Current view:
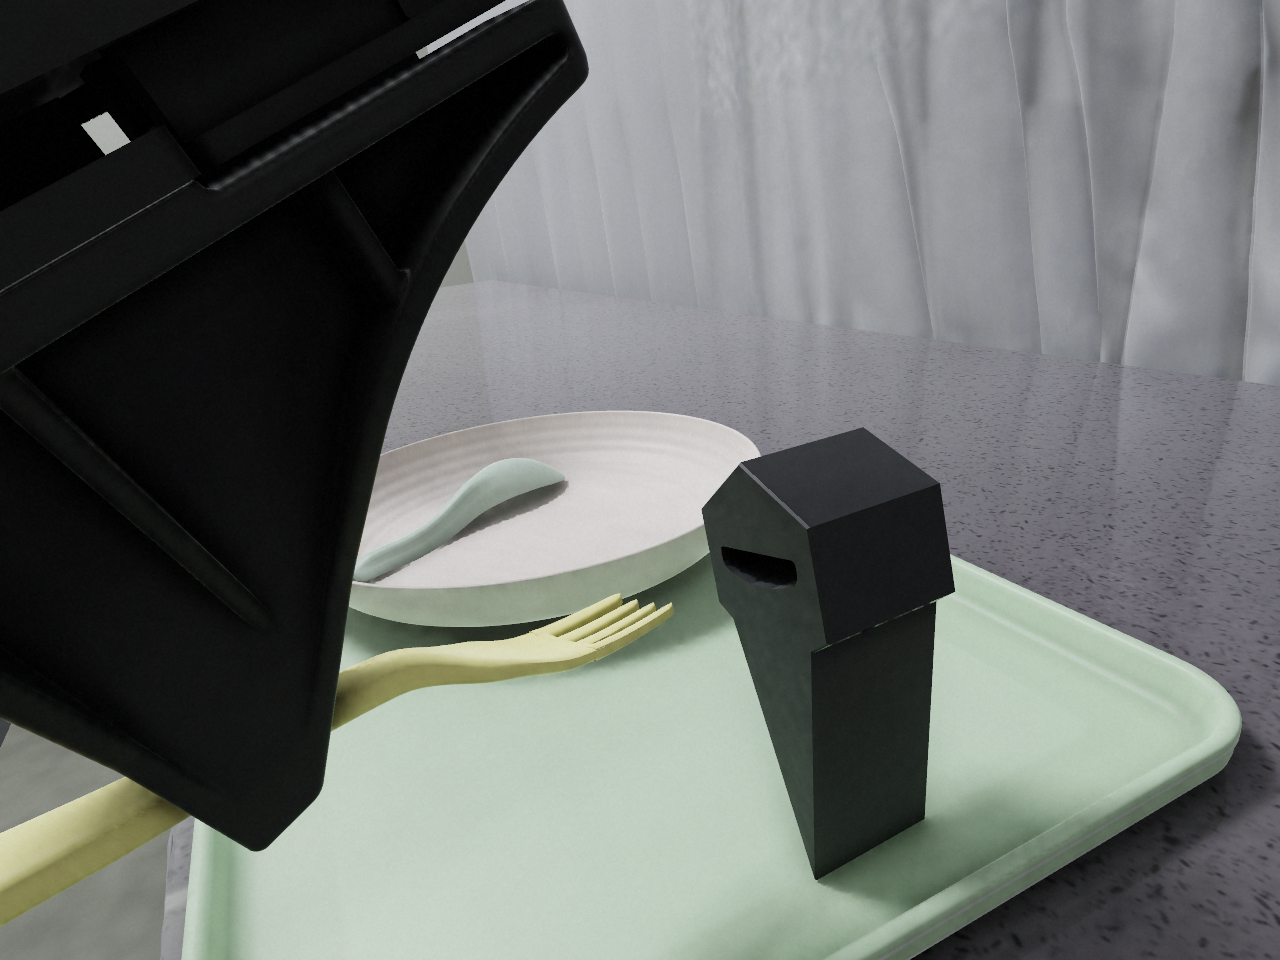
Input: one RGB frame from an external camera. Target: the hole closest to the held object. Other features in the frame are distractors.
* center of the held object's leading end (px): (646,604)
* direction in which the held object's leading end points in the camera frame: [0.75, -0.31, 0.59]
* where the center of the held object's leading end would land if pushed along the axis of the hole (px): (727,575)
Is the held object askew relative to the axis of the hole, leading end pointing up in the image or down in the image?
up
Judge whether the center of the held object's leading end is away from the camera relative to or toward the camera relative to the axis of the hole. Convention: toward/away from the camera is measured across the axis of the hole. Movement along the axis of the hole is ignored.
away
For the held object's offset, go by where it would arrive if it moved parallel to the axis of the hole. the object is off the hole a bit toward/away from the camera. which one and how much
away, 14.0 mm
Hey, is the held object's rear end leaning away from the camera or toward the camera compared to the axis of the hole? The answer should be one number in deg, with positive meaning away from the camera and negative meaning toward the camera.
-12
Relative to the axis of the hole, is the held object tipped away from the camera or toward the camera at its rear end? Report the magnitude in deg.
toward, 12°
